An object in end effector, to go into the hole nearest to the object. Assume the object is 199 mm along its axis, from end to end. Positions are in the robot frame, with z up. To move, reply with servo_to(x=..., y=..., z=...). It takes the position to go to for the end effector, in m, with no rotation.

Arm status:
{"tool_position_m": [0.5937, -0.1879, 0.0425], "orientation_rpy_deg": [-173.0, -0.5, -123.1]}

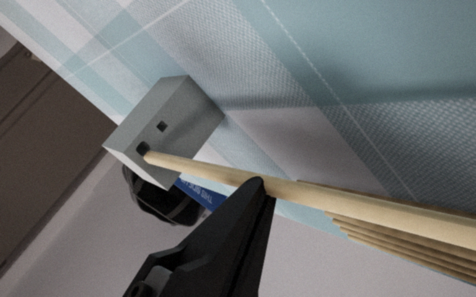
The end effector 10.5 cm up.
servo_to(x=0.5937, y=-0.1879, z=0.1475)
